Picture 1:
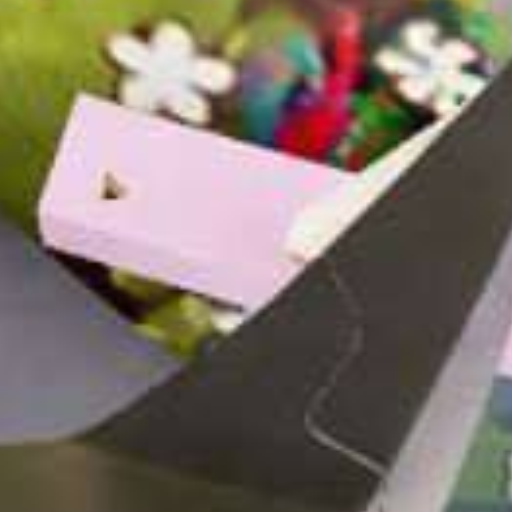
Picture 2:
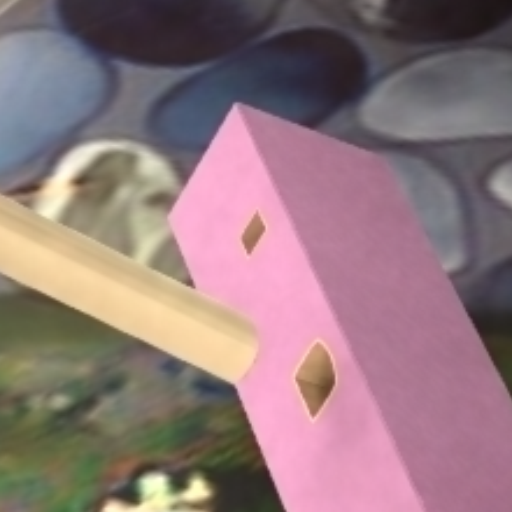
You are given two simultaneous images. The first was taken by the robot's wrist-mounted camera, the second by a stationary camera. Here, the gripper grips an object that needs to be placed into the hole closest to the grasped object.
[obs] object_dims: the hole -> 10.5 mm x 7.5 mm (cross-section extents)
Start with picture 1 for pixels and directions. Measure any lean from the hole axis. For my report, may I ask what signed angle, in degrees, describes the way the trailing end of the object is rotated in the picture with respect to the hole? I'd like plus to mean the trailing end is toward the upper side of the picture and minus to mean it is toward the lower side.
-6°
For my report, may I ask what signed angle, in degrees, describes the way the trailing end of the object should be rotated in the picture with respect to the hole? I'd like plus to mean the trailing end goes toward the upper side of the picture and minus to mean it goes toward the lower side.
+6°
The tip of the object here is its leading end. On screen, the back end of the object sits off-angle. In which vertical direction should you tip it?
Up
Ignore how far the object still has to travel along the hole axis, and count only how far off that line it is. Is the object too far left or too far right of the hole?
left
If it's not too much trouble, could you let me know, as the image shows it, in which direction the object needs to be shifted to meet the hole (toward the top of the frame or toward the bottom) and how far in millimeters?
Toward the top of the frame, 1.1 mm
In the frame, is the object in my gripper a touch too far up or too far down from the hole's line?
down
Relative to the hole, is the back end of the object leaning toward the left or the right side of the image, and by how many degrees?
Toward the right side, 4 degrees
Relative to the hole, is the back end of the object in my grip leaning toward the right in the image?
Yes
